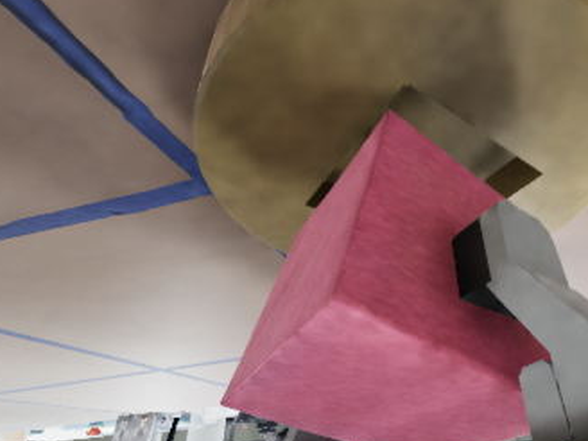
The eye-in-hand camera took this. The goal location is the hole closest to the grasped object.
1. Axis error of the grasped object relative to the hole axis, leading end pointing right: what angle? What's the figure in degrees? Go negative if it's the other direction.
8
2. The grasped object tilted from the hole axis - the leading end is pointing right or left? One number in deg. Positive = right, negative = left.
8
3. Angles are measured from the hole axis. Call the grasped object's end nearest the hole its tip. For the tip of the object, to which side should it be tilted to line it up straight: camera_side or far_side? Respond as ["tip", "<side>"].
["tip", "camera_side"]
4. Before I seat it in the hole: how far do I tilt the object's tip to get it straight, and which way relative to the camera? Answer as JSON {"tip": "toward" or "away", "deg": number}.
{"tip": "toward", "deg": 15}
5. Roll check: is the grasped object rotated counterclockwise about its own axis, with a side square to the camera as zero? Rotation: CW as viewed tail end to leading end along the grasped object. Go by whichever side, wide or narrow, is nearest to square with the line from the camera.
No
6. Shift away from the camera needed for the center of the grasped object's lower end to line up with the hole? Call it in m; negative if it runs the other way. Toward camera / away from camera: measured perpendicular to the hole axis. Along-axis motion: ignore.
0.004
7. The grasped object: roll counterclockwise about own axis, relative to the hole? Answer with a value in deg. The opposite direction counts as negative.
1
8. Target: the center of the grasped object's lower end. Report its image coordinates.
(412, 231)
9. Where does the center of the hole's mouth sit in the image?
(421, 189)
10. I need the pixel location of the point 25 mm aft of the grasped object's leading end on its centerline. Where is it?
(405, 292)
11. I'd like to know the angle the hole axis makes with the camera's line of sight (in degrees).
51
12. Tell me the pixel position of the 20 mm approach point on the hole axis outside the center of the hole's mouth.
(426, 237)
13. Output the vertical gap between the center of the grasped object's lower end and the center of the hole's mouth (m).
0.019
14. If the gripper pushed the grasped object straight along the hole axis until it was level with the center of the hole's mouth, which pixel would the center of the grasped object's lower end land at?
(408, 184)
